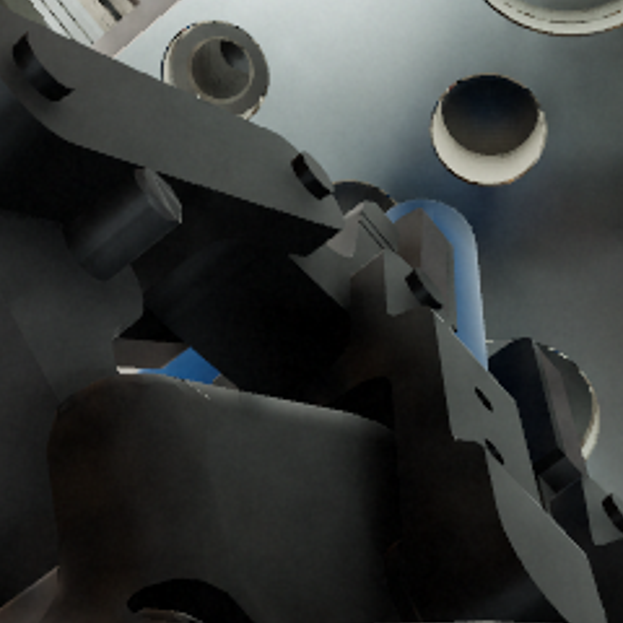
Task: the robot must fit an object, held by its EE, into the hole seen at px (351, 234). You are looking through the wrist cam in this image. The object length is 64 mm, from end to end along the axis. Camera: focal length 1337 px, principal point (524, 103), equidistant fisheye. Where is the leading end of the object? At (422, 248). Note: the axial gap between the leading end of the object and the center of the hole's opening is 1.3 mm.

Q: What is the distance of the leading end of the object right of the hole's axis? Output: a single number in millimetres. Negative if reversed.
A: 12.2
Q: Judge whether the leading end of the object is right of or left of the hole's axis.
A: Right
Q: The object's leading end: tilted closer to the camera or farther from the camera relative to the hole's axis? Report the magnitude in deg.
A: Farther, 2 degrees
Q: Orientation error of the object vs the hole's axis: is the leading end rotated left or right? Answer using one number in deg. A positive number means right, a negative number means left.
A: -3
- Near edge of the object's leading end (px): (438, 199)
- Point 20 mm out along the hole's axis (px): (335, 275)
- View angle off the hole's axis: 20 degrees
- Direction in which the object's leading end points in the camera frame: [-0.06, -0.22, 0.97]
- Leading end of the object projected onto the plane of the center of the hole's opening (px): (423, 246)
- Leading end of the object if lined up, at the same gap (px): (350, 236)
